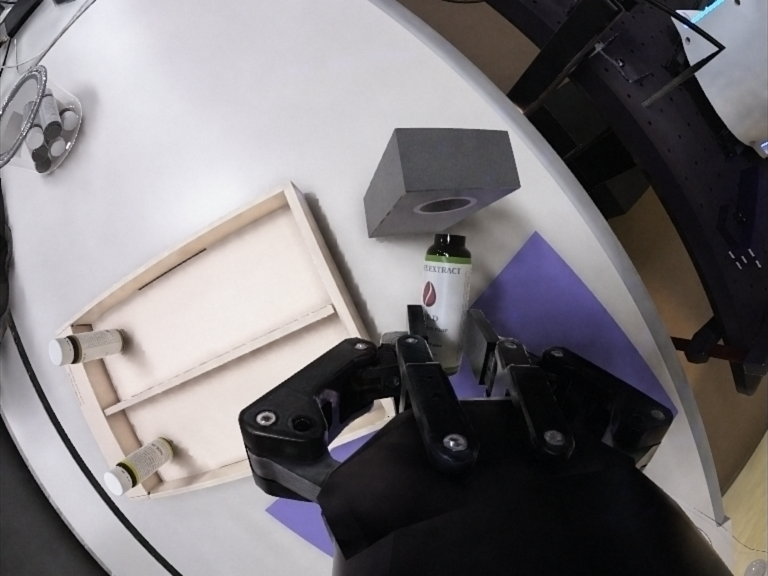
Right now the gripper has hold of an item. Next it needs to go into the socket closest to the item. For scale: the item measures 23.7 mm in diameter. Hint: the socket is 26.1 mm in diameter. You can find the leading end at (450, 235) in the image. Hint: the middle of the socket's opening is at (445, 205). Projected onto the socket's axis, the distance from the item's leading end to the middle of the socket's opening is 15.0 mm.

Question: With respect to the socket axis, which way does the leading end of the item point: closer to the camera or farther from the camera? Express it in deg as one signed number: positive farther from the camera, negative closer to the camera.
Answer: -4.6
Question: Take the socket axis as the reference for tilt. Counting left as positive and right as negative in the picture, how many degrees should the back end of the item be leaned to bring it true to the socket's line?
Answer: -12.9°
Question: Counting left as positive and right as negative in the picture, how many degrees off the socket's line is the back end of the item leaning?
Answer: 12.9°
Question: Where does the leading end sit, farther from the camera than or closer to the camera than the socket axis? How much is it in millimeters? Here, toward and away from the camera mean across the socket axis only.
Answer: Unclear from this view: probably between 8.0 mm closer and 2.0 mm farther. I'd look again from closer, or from another side.
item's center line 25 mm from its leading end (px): (446, 285)
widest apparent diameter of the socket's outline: 52 px
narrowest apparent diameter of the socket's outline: 11 px
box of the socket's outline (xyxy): [419, 198, 470, 212]
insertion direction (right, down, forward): [-0.14, -0.99, 0.01]
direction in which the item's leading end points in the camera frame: [0.07, -0.99, -0.12]
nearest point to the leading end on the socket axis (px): (449, 235)
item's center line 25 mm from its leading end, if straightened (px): (457, 285)
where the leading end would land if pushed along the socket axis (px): (445, 205)
